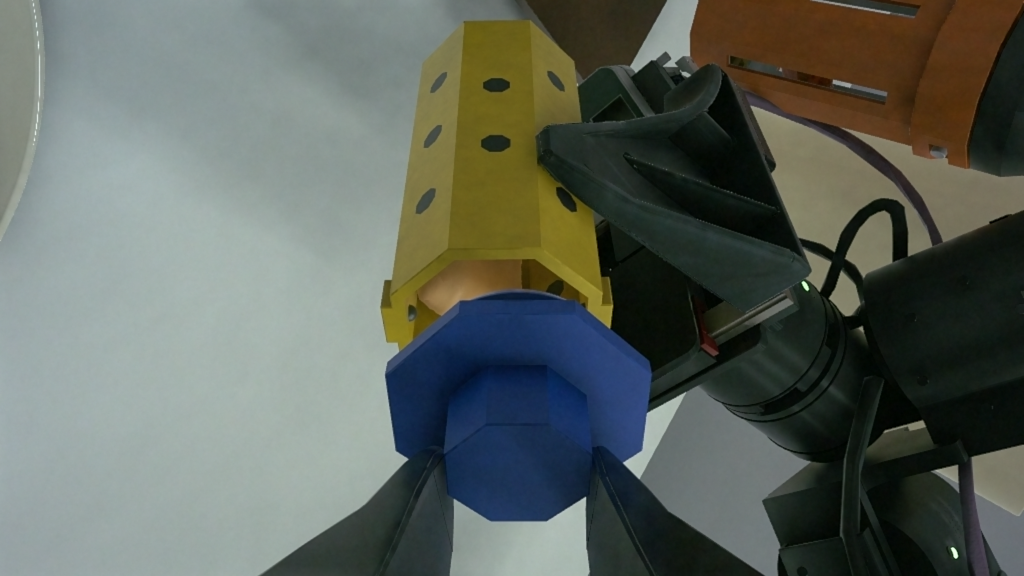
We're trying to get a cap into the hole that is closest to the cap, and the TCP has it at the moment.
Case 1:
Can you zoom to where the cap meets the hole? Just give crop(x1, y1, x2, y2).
crop(350, 36, 890, 576)
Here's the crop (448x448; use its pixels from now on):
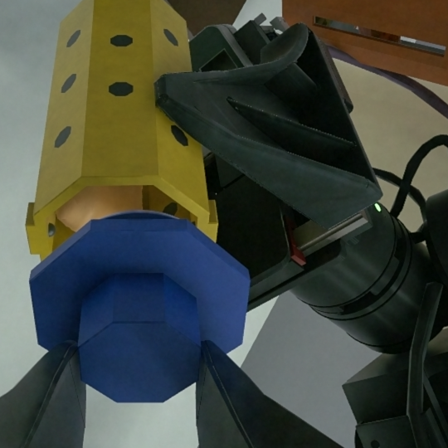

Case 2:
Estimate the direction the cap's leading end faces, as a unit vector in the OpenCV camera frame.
[0.01, -0.59, 0.81]

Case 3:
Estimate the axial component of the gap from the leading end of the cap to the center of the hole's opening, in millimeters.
21 mm

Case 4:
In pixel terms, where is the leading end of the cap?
x=139, y=268

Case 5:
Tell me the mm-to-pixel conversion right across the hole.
3.7

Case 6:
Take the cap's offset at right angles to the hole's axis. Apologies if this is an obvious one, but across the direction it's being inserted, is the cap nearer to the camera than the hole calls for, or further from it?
nearer

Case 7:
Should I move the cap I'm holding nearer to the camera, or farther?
I should move it farther.

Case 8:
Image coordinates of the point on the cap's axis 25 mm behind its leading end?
x=139, y=349

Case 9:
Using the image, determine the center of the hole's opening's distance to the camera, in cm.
17.8 cm

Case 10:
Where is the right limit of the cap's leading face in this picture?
x=216, y=269

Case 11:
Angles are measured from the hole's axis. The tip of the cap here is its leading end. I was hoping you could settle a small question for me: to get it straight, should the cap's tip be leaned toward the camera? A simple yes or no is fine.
Yes

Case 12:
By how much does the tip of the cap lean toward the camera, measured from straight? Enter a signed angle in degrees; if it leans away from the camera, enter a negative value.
-9°

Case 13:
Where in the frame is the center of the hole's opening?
x=121, y=239

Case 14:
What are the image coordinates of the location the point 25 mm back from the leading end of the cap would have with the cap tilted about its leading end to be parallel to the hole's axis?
x=141, y=362

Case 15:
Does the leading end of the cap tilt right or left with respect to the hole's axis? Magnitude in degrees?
right, 1°

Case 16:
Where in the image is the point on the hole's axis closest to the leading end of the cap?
x=121, y=301

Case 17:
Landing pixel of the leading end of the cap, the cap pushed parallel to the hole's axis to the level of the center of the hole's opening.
x=138, y=206
